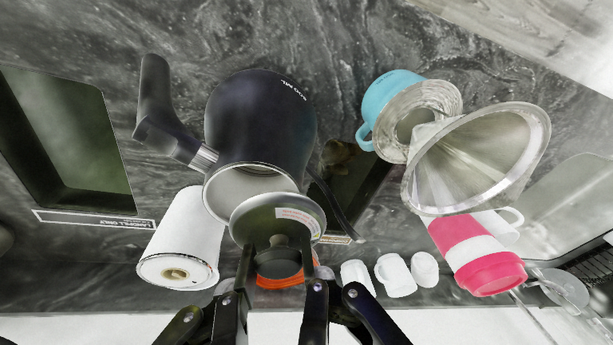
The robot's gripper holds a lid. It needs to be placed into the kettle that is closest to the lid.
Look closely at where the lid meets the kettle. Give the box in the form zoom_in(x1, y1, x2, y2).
zoom_in(160, 50, 410, 300)
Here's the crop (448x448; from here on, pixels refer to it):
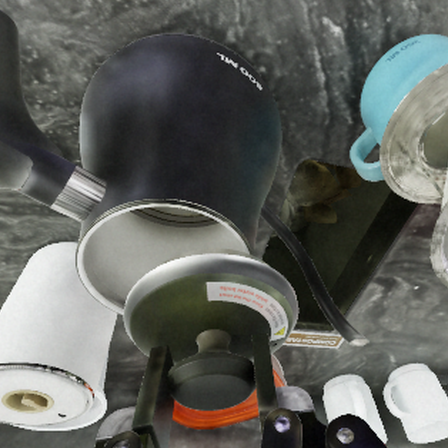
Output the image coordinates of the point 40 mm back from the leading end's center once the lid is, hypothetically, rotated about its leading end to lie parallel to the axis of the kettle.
(213,374)
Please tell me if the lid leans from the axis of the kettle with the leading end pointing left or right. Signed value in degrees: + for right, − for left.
0
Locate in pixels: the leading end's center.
(213,298)
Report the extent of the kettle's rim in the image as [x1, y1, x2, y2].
[81, 207, 248, 321]
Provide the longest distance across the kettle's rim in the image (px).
167 px
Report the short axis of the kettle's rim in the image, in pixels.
113 px
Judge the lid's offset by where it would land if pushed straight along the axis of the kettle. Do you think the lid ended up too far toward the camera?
No
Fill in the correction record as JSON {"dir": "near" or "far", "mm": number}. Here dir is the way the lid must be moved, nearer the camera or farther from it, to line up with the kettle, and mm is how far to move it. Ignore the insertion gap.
{"dir": "near", "mm": 15}
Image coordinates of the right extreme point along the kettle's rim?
(248,274)
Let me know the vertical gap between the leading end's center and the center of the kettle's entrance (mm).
3 mm
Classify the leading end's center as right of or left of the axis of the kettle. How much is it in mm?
Right, 22 mm
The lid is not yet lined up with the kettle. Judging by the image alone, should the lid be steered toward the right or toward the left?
Toward the left
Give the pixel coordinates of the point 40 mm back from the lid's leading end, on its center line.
(213,374)
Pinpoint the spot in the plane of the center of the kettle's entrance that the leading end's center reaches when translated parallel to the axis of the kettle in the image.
(213,293)
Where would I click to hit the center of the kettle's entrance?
(168,272)
